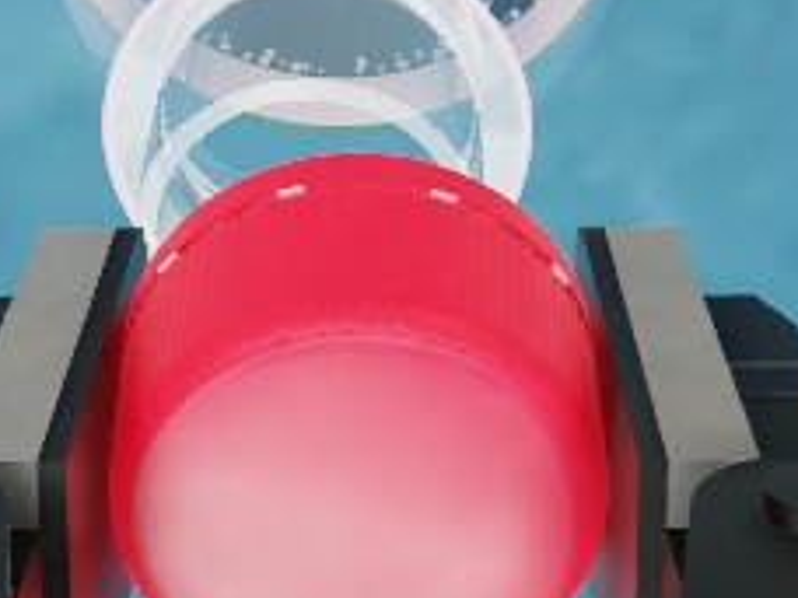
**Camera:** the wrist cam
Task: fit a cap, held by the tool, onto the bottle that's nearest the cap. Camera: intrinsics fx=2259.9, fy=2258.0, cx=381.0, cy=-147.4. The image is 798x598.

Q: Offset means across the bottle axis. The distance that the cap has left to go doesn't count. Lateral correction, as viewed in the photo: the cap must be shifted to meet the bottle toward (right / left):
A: Left
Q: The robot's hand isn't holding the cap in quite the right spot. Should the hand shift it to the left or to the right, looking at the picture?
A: It should shift it to the left.
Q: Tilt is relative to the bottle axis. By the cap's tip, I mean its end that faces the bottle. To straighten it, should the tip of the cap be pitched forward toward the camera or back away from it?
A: The tip should be pitched back away from the camera.
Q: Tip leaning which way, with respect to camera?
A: Toward the camera.
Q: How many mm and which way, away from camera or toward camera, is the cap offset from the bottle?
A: 1.9 mm away from the camera.
